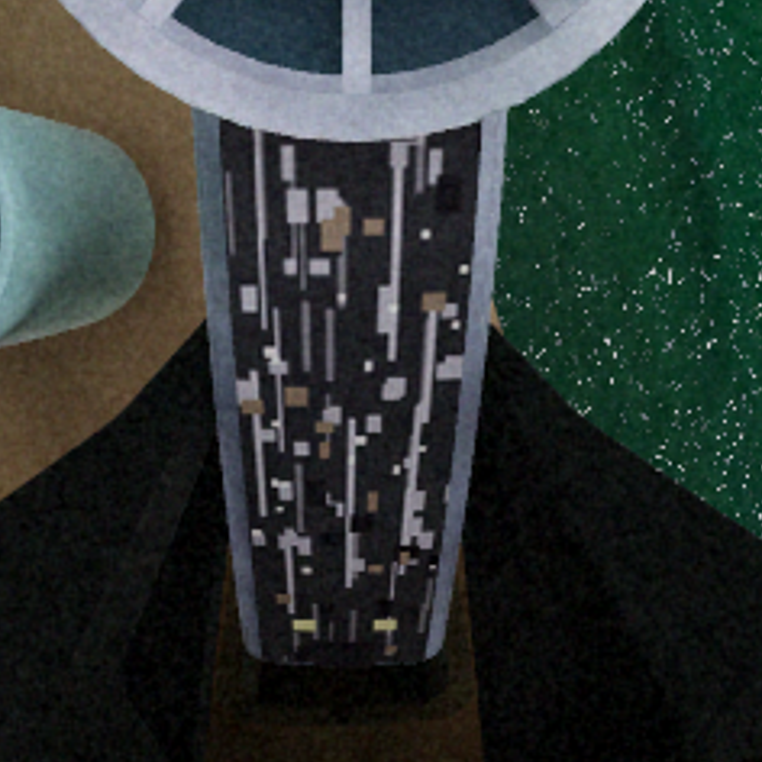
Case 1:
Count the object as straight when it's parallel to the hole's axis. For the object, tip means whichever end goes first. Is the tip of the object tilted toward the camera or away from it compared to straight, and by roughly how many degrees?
Away from the camera, 4°
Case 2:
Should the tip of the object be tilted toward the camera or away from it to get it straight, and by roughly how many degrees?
Toward the camera, 4°
